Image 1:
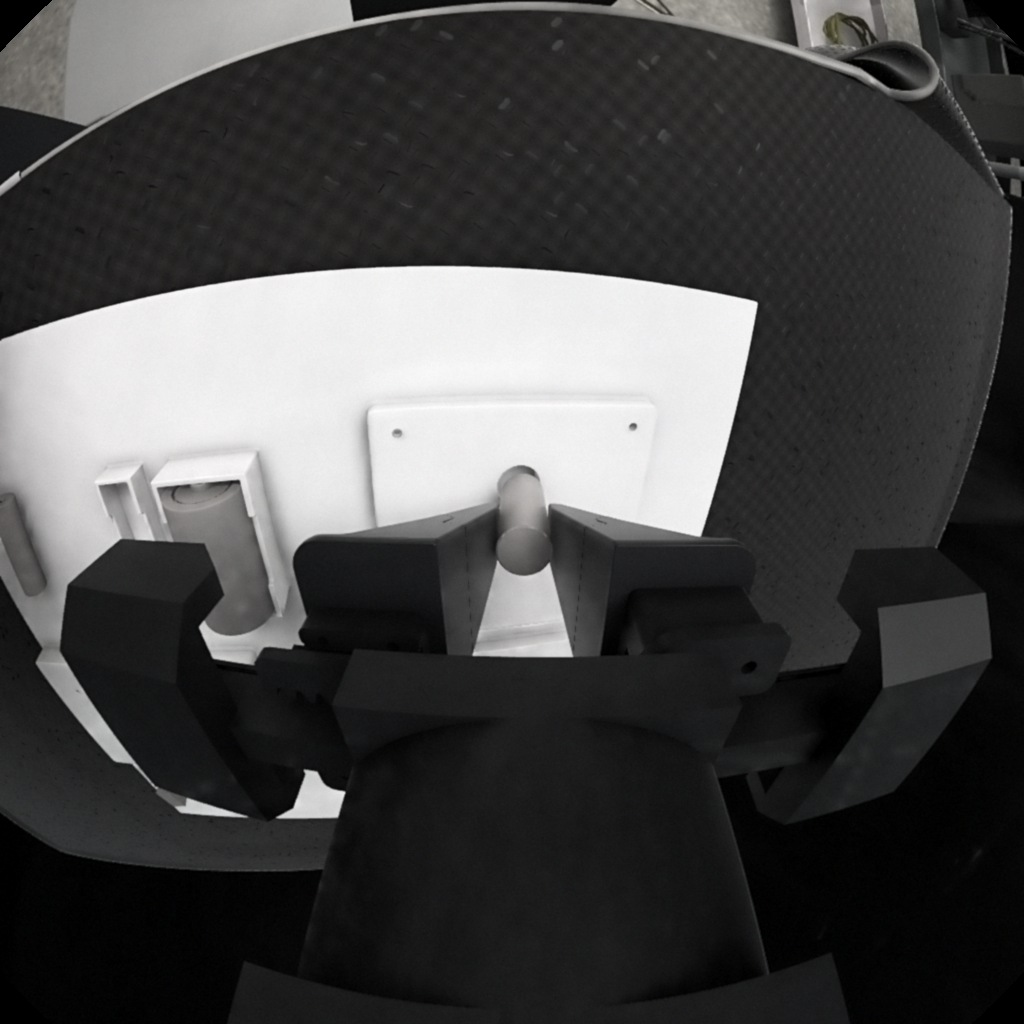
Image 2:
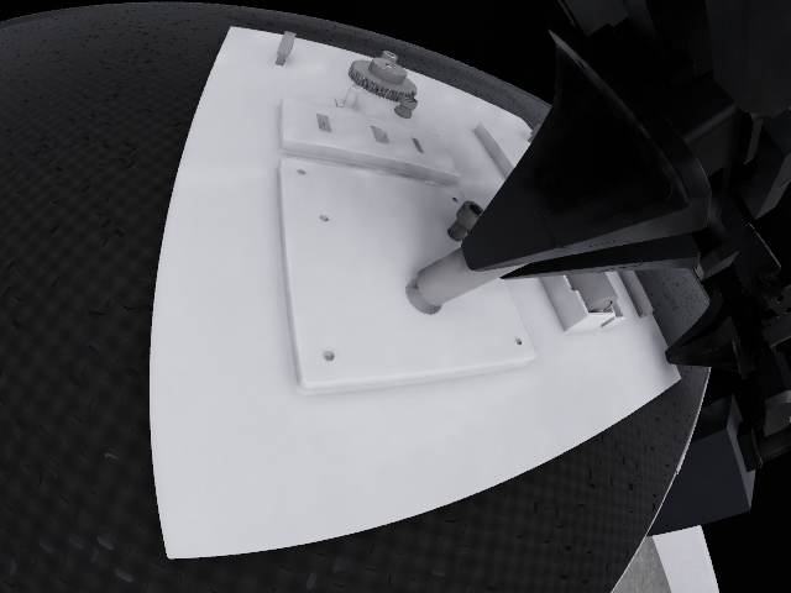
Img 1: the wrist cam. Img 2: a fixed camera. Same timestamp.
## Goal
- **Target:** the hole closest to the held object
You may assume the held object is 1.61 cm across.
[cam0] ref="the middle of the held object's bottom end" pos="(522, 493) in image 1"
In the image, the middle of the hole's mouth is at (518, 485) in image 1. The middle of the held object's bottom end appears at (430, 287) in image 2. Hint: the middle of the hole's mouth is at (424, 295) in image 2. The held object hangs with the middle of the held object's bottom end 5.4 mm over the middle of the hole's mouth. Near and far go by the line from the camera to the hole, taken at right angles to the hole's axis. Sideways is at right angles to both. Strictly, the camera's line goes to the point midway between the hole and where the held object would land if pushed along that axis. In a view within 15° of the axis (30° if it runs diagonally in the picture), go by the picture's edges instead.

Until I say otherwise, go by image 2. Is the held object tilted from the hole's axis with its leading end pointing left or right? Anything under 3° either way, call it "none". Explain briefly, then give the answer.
Leading end at (430, 287)
10 mm back along its center line: (449, 277)
If it were straight, that would be at (443, 273)
The difference has a component of 7.3 px right
At about 2.61 px/mm, that's 7.3 / 2.61 = 2.8 mm
Its back end leans asin(2.8 / 10) = 16° that way, so its leading end points left
Final answer: Left

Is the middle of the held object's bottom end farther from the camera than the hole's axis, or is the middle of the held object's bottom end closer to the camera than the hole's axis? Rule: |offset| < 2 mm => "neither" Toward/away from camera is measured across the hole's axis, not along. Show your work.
Image 2: leading end at (430, 287), hole at (424, 295)
Image 1: leading end at (522, 493), hole at (518, 485)
Let g be the gap along the axis, d the offset away from image 2's camera, and s the offset to the right in image 2
s ≈ -0.6 mm
In image 2 it looks 4.0 mm out along the axis: 0.72 g + 0.7 d = 4.0
In image 1 it looks -0.1 mm across the axis (right is positive): -0.98 d - 0.19 s = -0.1
Solving: g = 5.3 mm, d = 0.2 mm
Final answer: neither

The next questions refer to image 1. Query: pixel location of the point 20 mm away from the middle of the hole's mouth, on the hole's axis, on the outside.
(532, 512)

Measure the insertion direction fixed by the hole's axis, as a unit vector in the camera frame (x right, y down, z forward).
[-0.23, -0.52, 0.82]

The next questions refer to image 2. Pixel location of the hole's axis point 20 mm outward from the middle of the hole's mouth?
(450, 267)

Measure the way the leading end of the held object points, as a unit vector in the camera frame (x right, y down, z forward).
[-0.66, 0.36, 0.66]

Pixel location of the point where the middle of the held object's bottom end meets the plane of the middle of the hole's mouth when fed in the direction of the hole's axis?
(423, 294)

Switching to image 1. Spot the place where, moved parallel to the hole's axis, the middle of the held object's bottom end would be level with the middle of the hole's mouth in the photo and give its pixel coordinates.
(519, 486)
